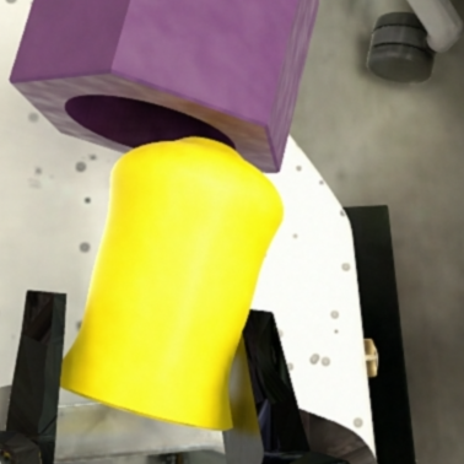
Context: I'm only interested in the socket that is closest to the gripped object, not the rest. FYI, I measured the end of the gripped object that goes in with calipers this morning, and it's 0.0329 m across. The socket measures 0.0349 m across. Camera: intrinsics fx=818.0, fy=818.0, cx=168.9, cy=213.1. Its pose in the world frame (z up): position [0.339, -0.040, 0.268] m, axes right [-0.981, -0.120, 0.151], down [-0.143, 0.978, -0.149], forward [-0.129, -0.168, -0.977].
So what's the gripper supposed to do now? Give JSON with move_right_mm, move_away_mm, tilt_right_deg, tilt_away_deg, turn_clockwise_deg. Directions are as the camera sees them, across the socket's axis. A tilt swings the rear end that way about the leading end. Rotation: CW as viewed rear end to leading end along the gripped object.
{"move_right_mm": -12.0, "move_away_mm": 9.4, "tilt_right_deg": 1, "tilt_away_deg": -4, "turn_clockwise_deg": 0}
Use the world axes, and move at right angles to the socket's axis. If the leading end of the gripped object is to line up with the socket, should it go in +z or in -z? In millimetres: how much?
-z, 11 mm
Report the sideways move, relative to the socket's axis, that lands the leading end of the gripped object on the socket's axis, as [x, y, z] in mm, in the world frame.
[11.0, -1.4, -10.5]
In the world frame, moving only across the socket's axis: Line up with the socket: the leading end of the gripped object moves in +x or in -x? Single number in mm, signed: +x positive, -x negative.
+11
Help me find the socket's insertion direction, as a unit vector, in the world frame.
[-0.13, -0.99, 0.00]
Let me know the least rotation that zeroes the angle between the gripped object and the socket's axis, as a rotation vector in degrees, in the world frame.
[4, 0, 1]
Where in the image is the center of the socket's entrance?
(149, 130)
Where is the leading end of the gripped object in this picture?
(211, 142)
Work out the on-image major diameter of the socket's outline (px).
177 px
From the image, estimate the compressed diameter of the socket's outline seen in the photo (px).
48 px
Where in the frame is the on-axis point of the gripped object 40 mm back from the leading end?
(154, 351)
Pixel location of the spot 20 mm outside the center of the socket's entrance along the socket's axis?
(124, 226)
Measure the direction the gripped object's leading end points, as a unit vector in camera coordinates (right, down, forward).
[0.26, -0.96, 0.12]
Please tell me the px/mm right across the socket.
5.0
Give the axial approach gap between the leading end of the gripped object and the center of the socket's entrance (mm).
2 mm
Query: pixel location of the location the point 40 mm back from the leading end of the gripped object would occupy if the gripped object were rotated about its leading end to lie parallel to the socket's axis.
(158, 352)
